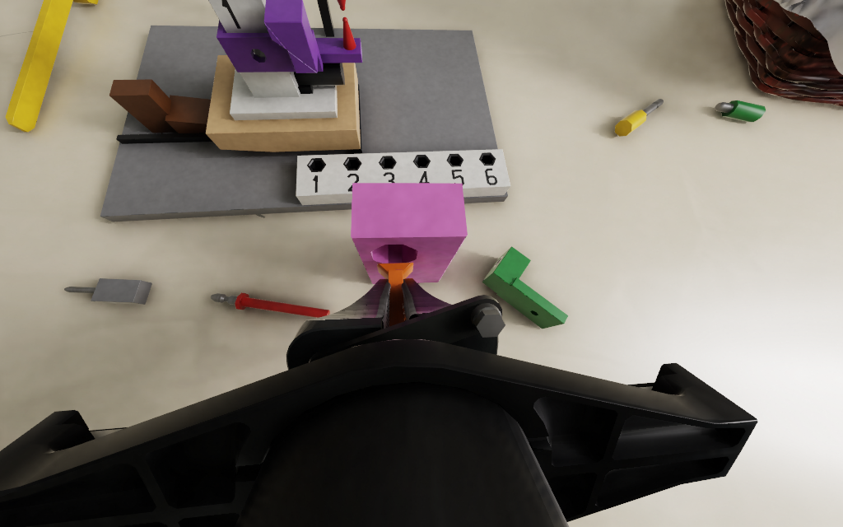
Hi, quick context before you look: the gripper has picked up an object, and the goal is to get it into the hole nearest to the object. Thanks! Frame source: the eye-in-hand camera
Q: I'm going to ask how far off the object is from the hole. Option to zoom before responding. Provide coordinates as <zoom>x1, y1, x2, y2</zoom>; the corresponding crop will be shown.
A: <zoom>340, 220, 470, 350</zoom>
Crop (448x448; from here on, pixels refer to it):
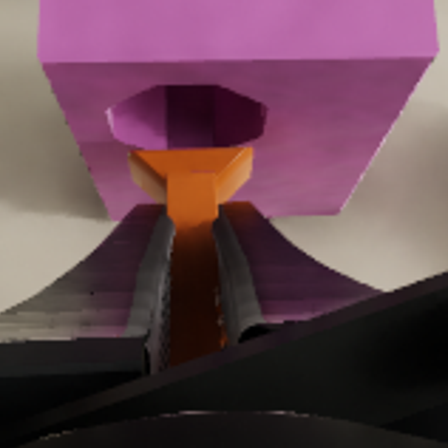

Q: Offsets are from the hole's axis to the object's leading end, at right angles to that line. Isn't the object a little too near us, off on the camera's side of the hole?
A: No

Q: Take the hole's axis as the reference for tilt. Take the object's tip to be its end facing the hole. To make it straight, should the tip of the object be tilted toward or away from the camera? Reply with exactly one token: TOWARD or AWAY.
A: TOWARD

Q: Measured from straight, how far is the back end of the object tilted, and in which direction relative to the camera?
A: 2°, toward the camera

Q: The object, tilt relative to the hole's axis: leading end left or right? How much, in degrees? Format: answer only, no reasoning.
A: left, 1°
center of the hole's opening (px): [188, 123]
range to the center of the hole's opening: 13.7 cm
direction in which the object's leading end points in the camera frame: [-0.06, -0.94, 0.33]
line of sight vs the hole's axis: 71°
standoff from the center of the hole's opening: 0.3 cm
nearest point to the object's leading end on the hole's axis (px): [188, 143]
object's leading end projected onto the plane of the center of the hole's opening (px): [190, 140]
